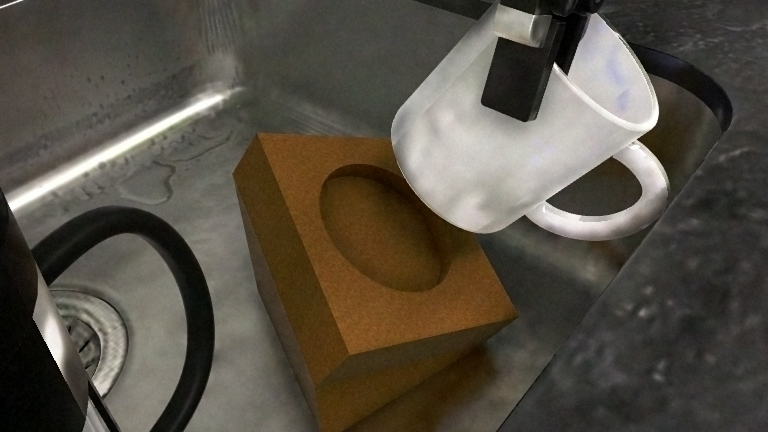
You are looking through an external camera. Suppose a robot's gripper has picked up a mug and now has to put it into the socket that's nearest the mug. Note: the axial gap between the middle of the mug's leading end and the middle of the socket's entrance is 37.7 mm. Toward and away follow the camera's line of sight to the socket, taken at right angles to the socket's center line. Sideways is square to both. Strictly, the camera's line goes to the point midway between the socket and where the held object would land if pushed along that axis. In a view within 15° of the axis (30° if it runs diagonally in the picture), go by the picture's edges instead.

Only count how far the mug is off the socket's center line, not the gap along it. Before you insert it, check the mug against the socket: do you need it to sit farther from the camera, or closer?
Closer
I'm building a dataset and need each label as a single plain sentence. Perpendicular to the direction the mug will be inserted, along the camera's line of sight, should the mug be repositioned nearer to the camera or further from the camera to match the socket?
It should be repositioned nearer to the camera.
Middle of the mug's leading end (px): (451, 168)
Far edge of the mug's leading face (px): (477, 139)
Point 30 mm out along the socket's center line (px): (421, 189)
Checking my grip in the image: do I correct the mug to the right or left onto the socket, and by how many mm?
Left, 4.0 mm
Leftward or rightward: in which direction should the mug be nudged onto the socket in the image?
Leftward
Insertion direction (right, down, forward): [-0.51, 0.57, 0.64]
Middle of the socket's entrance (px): (388, 224)
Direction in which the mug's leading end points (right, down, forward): [-0.57, 0.51, 0.65]
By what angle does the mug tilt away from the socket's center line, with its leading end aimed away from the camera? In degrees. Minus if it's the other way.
1
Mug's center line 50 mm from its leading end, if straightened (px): (516, 98)
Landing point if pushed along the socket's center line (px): (410, 212)
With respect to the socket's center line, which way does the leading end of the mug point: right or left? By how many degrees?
Left, 5 deg
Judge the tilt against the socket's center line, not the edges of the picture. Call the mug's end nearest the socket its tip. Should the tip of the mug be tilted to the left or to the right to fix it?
The tip should be tilted to the right.
